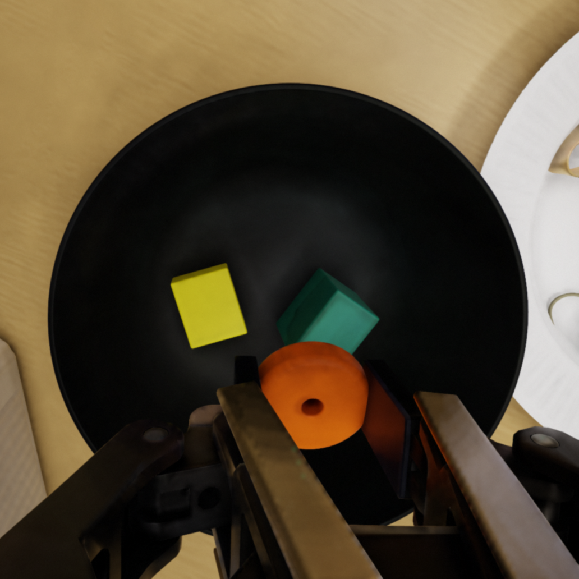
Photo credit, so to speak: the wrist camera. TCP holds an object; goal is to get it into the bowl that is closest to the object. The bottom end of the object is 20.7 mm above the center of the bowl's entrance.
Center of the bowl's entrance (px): [285, 329]
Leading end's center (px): [307, 385]
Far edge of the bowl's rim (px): [353, 533]
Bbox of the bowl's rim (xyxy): [53, 89, 520, 542]
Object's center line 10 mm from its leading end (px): [312, 408]
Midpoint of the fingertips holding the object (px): [308, 387]
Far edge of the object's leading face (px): [322, 425]
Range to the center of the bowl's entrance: 18.9 cm
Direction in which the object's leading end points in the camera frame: [0.01, -0.40, 0.92]
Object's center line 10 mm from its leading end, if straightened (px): [312, 399]
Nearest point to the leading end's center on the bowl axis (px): [292, 350]
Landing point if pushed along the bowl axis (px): [299, 359]
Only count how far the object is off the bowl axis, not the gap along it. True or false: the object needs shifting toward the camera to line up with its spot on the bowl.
True
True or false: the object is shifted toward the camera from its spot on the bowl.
False
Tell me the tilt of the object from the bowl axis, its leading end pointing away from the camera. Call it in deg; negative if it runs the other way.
-16
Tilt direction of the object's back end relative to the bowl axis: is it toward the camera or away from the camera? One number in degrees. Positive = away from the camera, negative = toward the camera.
16
